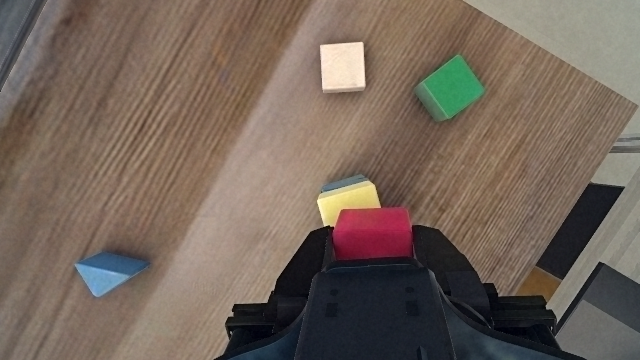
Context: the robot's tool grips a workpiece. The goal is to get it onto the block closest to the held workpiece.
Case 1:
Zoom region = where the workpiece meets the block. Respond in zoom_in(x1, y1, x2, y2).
zoom_in(250, 80, 530, 360)
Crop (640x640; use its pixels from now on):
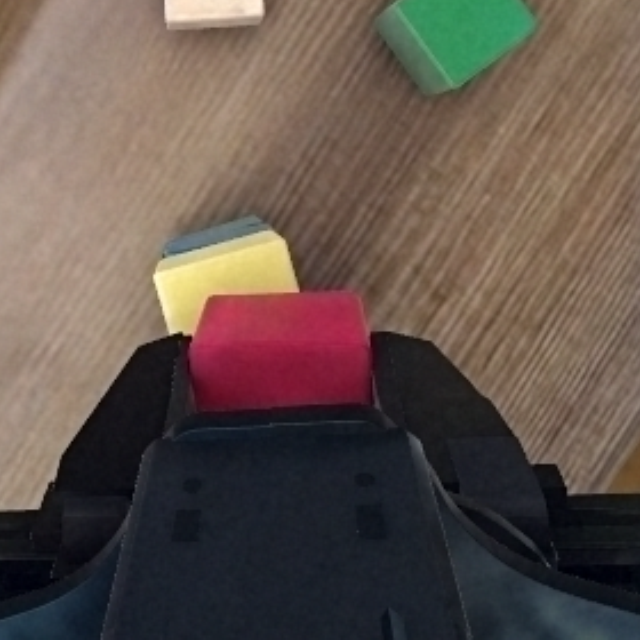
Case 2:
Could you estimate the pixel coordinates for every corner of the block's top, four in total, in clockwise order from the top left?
(154, 272), (282, 237), (355, 501), (228, 533)
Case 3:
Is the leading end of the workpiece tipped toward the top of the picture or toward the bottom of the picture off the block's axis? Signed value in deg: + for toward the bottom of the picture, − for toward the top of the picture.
-10
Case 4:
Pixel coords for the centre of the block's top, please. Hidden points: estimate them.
(255, 387)
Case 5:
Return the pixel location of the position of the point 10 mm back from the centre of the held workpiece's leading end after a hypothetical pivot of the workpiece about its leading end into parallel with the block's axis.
(292, 372)
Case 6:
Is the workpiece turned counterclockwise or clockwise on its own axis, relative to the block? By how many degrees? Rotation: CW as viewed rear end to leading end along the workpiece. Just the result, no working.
clockwise, 12°
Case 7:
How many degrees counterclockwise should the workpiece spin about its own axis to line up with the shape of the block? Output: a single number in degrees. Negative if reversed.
+12
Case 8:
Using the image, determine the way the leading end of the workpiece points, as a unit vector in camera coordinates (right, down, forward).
[0.15, -0.24, 0.96]
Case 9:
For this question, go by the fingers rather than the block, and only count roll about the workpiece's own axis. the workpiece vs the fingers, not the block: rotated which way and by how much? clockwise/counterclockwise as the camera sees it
clockwise, 2°
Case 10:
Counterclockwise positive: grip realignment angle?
+2°
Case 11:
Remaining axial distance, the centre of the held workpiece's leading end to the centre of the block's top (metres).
0.0108 m
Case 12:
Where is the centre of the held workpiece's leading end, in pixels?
(286, 361)
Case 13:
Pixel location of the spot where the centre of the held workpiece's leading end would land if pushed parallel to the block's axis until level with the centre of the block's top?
(281, 349)
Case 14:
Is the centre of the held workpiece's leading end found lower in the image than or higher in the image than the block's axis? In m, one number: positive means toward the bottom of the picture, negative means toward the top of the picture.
-0.0083
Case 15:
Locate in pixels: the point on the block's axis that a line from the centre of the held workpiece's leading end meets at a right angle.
(259, 401)
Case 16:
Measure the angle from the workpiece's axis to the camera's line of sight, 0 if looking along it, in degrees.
22°
